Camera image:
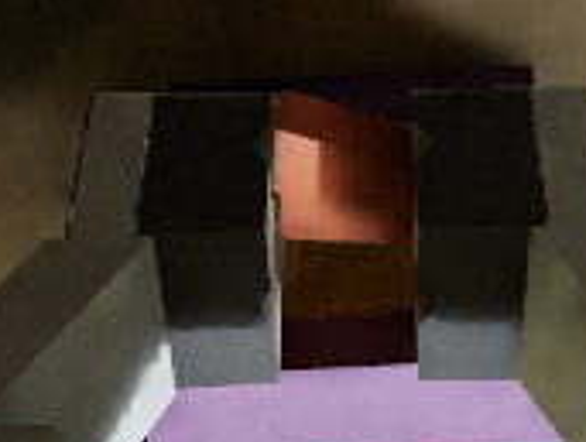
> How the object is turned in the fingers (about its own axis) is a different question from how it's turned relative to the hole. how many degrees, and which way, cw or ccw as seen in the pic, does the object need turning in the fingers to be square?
8° ccw
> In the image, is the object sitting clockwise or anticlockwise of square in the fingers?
clockwise
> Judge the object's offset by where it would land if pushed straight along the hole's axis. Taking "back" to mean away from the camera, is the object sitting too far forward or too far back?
too far back
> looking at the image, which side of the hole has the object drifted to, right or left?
left
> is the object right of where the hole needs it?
no
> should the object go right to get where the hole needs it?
yes
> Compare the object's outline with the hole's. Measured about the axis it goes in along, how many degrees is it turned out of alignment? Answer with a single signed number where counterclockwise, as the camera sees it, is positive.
-7 degrees
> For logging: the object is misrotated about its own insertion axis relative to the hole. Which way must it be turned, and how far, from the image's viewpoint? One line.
counterclockwise 7 degrees
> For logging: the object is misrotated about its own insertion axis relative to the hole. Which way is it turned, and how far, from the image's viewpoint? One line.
clockwise 7 degrees
